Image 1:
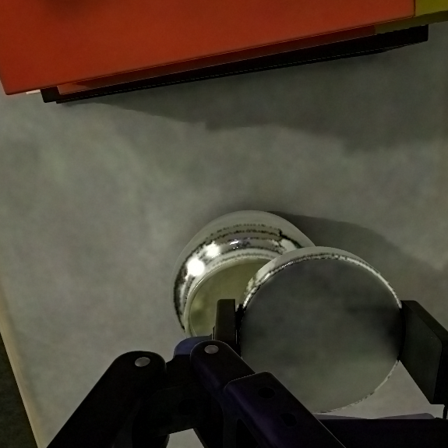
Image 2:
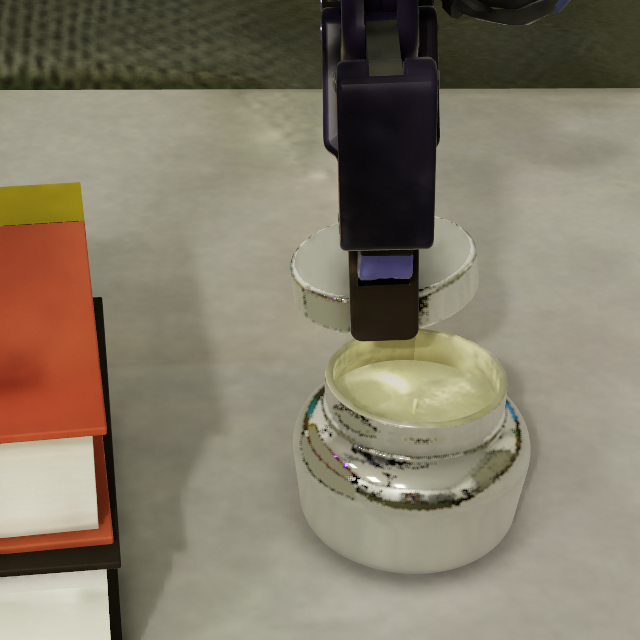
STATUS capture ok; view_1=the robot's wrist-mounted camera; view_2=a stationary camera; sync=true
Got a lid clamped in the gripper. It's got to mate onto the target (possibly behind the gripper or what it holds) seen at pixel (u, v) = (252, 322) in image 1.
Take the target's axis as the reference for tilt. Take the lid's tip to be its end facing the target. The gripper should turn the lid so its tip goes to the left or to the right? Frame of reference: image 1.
So the tip goes to the right.
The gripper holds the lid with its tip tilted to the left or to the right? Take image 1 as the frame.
The tip is tilted to the left.
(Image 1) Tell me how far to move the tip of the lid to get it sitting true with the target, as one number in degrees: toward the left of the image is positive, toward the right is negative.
-2°
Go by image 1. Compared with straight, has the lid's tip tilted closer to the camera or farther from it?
Farther from the camera.
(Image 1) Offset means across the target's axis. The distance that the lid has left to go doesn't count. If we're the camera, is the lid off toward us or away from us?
toward us
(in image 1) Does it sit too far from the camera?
No.
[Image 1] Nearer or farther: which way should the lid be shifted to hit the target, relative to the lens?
Farther
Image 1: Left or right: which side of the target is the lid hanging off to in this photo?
right
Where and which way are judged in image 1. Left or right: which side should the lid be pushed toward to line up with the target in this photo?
left
